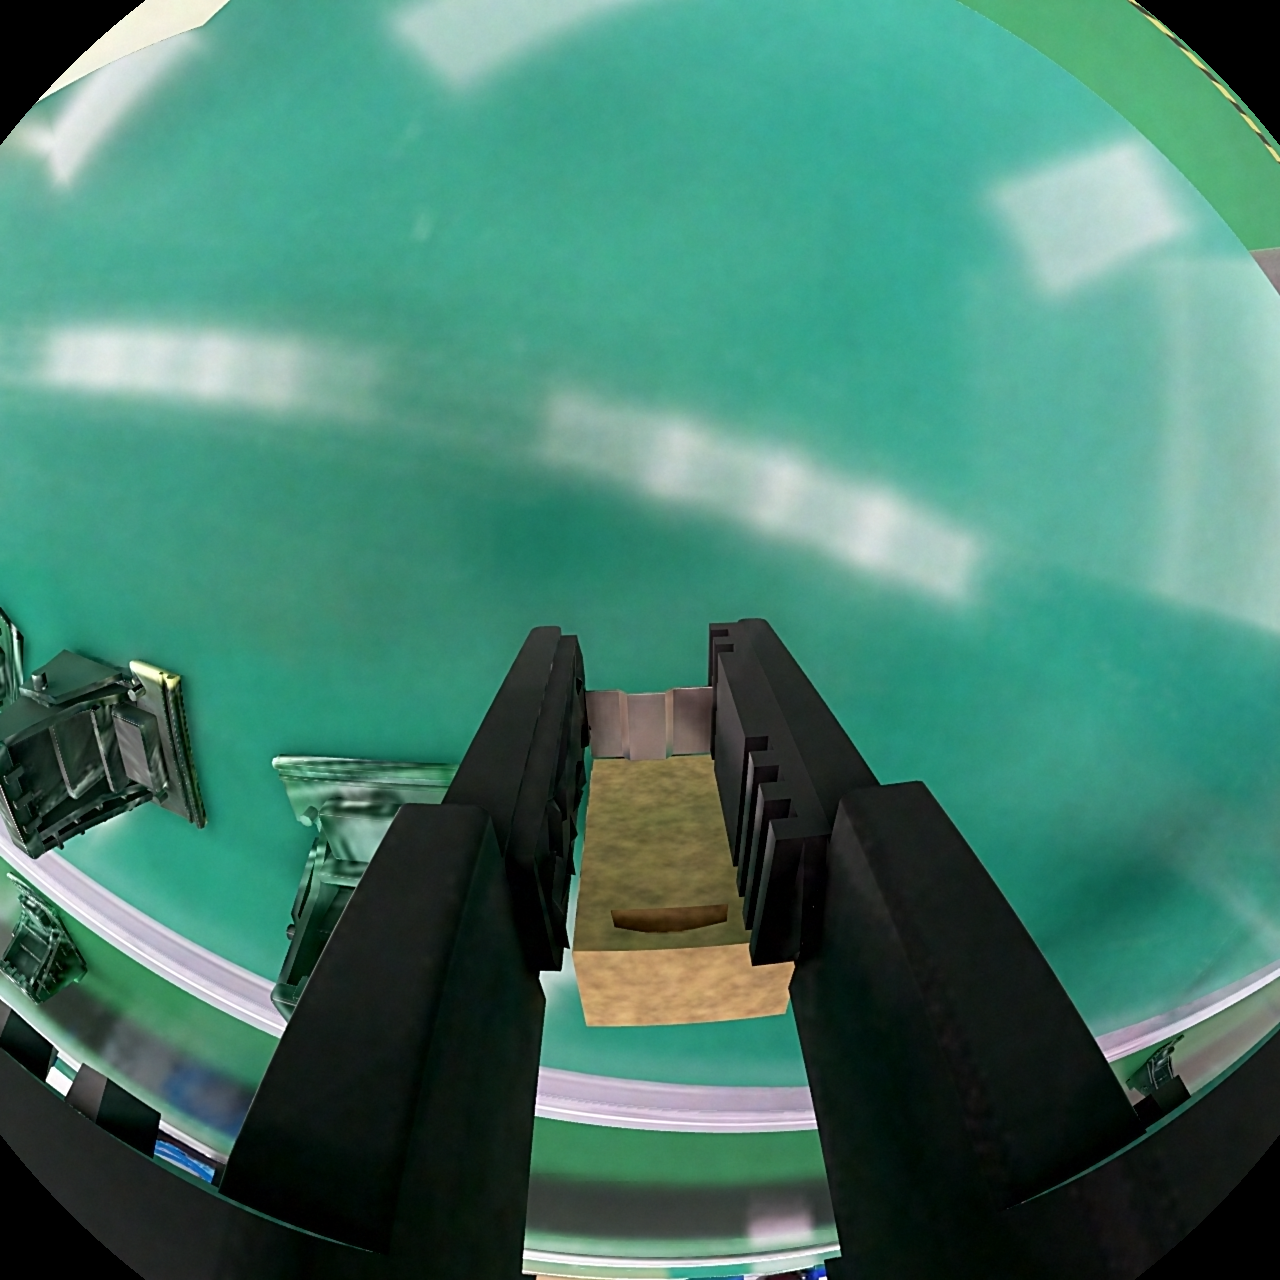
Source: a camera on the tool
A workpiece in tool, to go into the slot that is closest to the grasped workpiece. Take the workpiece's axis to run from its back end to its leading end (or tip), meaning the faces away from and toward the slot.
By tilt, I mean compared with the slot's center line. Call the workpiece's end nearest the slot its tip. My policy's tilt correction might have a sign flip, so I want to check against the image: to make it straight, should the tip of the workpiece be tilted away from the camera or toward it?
The tip should be tilted toward the camera.
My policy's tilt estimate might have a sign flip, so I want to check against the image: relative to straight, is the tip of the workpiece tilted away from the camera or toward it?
The tip is tilted away from the camera.
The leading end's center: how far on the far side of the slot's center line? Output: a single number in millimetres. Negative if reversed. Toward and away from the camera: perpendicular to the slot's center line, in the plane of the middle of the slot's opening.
-0.2
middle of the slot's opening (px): [670, 919]
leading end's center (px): [653, 752]
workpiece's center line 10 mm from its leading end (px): [651, 688]
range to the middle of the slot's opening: 9.5 cm
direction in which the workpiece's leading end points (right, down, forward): [0.03, 0.89, 0.46]
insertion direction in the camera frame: [0.04, 0.94, 0.34]
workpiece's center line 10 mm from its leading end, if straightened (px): [651, 683]
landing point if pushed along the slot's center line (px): [658, 921]
